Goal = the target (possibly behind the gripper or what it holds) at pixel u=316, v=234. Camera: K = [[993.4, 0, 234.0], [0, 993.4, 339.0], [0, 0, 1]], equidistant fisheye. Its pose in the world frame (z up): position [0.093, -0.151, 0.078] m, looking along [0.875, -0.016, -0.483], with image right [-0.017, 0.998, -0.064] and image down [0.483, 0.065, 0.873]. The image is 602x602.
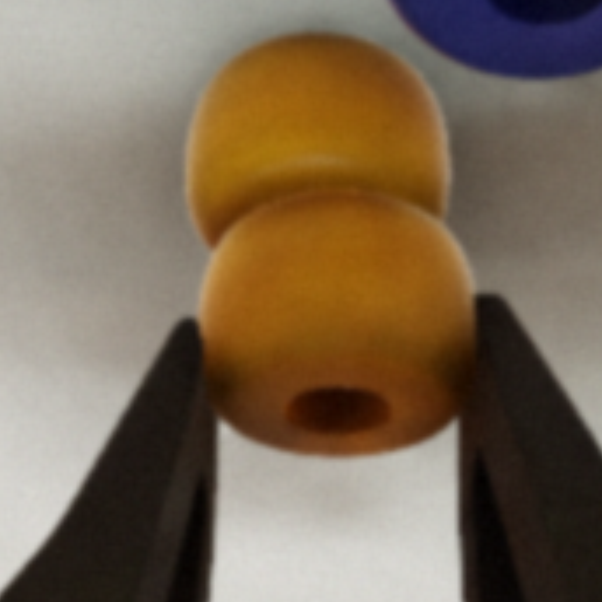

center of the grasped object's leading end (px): [338, 255]
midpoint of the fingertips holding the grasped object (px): [338, 342]
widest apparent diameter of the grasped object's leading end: 241 px
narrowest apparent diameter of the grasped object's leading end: 138 px
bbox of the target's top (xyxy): [196, 158, 437, 297]
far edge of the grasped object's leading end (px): [335, 318]
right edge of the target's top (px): [437, 237]
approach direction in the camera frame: [0.06, -0.87, 0.48]
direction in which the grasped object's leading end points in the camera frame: [0.05, -0.87, 0.49]
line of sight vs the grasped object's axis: 55.4 deg

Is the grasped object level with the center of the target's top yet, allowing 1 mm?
yes
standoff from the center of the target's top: 0.02 cm
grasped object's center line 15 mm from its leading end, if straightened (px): [336, 381]
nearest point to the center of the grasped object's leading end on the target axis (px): [316, 236]

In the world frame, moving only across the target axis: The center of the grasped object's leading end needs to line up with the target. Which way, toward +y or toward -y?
-y

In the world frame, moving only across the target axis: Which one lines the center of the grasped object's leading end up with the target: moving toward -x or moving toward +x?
-x

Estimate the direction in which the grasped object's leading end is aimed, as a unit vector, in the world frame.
[0.01, -0.01, -1.00]

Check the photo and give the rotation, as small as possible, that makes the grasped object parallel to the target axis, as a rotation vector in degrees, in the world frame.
[1, 1, 0]

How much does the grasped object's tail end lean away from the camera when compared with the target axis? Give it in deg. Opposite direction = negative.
-0.6

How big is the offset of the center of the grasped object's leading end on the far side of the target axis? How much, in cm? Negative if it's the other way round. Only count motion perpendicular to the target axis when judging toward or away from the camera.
0.35

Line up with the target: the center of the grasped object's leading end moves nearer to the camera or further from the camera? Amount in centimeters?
nearer, 0.35 cm
